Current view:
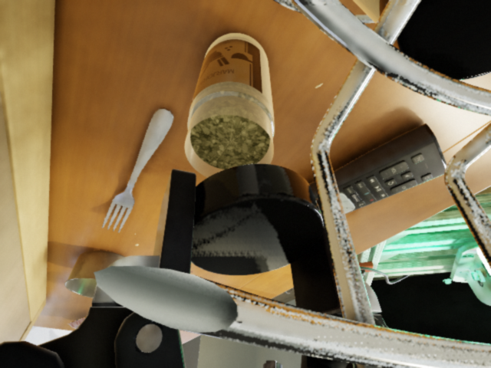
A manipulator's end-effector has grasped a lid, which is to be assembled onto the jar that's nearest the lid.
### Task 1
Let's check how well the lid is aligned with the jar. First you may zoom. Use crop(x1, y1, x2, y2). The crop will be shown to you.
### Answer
crop(100, 0, 360, 260)
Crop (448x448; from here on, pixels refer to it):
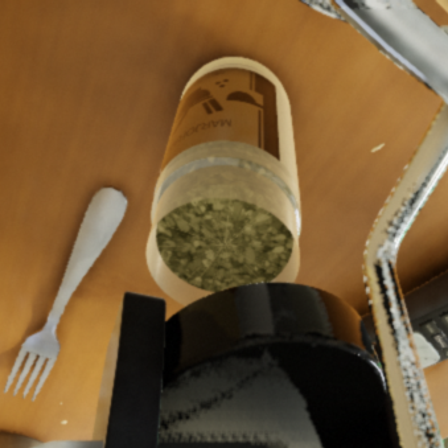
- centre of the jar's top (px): (224, 245)
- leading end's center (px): (257, 365)
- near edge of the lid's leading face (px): (264, 281)
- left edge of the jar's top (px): (155, 241)
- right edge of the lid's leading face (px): (364, 357)
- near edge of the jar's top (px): (225, 183)
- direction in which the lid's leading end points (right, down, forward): [-0.14, -0.71, 0.69]
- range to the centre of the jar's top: 12.3 cm
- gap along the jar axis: 42 mm
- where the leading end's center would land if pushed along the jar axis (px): (257, 236)
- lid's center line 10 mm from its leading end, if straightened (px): (257, 409)
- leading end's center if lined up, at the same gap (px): (214, 373)
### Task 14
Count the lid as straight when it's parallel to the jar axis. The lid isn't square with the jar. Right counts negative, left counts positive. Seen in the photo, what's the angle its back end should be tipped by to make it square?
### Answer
8°
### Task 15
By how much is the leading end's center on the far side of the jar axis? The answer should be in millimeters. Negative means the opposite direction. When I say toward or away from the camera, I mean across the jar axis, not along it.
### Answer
-3
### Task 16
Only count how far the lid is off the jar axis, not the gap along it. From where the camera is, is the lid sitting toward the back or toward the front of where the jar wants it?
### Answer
front
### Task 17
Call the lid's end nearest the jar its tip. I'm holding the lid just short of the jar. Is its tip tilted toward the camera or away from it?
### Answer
Away from the camera.
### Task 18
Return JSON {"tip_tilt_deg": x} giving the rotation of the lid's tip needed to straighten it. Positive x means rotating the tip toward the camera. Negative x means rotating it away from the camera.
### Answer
{"tip_tilt_deg": 2}
